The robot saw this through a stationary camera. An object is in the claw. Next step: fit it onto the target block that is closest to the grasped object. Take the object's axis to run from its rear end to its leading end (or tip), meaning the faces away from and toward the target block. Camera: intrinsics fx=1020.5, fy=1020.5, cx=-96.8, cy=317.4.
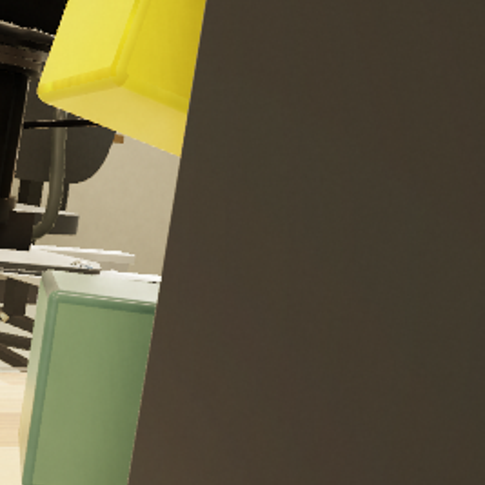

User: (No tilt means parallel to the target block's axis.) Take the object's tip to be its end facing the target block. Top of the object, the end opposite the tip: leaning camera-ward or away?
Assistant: Away
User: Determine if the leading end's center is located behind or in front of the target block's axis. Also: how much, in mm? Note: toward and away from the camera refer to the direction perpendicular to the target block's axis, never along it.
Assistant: Hard to tell from this view: somewhere between 3.0 mm in front and 8.0 mm behind. I'd look again from closer, or from another side.
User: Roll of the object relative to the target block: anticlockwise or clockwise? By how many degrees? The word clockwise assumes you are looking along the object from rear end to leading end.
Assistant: Anticlockwise, 19.3°
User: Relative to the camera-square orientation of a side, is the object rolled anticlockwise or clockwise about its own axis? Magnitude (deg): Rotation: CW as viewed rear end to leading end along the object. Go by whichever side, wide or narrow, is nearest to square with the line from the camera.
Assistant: Anticlockwise, 30.6°
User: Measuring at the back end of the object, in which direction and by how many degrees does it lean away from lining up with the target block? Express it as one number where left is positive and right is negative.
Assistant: -9.6°
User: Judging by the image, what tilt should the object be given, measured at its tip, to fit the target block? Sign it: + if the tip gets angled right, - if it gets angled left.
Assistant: 9.6°
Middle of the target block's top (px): (142, 290)
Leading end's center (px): (250, 165)
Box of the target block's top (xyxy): [42, 267, 265, 318]
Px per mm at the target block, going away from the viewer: 0.8
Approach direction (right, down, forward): [-0.12, 0.98, 0.17]
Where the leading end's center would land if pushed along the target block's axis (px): (226, 302)
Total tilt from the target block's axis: 13.7°
